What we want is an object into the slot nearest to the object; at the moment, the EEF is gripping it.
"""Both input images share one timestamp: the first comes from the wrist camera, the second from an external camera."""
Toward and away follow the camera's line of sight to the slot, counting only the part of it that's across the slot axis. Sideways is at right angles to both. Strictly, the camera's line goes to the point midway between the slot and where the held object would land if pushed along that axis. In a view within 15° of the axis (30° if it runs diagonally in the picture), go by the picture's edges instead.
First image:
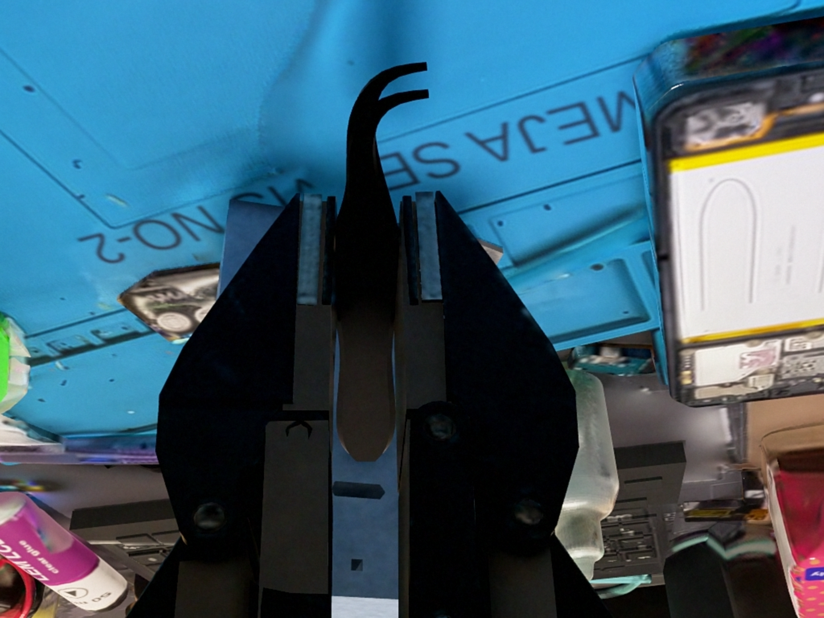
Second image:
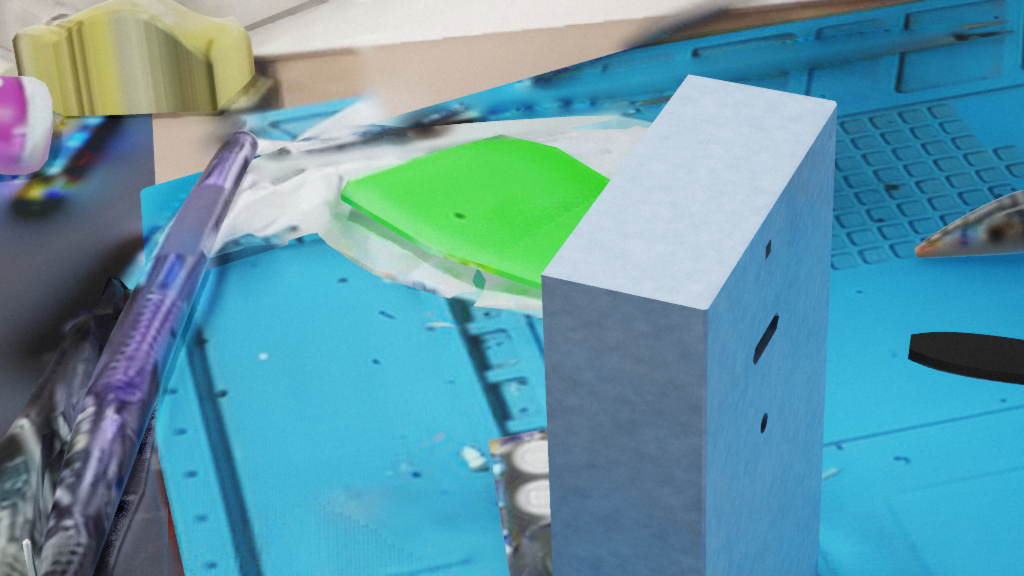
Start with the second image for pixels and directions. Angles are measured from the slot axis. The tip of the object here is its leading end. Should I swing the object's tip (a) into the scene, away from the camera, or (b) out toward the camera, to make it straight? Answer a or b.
a
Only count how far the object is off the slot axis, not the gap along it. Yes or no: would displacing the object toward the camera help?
Yes
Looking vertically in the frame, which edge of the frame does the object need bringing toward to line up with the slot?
The bottom edge
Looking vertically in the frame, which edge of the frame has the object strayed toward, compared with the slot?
The top edge
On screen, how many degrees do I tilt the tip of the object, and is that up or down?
4°, up
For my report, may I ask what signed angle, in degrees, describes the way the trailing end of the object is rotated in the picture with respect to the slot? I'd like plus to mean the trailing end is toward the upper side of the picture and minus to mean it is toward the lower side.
+4°
